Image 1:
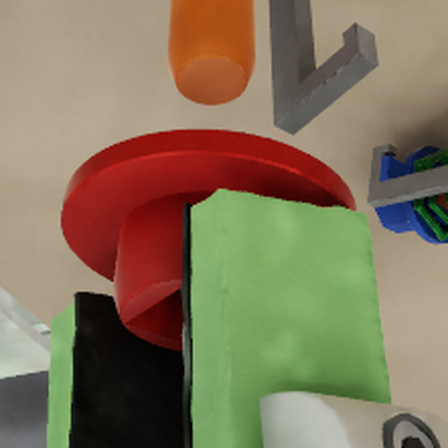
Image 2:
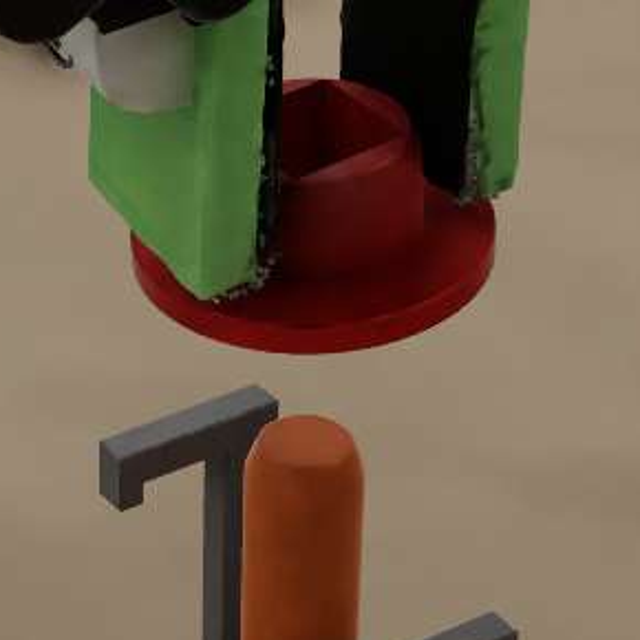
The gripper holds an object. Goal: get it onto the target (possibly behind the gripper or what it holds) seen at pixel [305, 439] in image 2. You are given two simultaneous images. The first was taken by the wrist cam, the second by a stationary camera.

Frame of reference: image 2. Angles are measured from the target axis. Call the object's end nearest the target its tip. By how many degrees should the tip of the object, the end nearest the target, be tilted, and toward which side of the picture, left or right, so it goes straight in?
3° to the left
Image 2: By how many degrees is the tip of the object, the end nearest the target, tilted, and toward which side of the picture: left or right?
3° to the right
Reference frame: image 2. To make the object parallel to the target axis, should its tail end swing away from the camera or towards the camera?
Away
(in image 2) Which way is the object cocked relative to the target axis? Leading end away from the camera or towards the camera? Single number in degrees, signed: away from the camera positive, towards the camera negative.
2
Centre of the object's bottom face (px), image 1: (210, 215)
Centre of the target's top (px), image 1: (210, 81)
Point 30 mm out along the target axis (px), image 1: (208, 244)
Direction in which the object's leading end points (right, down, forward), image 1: [0.04, -0.83, 0.55]
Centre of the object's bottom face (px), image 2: (313, 253)
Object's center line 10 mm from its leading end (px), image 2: (311, 175)
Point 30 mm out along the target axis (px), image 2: (313, 213)
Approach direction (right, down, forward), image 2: [-0.03, 0.81, 0.59]
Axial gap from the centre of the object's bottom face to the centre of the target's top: 25 mm
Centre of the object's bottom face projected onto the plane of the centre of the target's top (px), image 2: (307, 441)
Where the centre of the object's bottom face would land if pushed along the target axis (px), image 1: (212, 82)
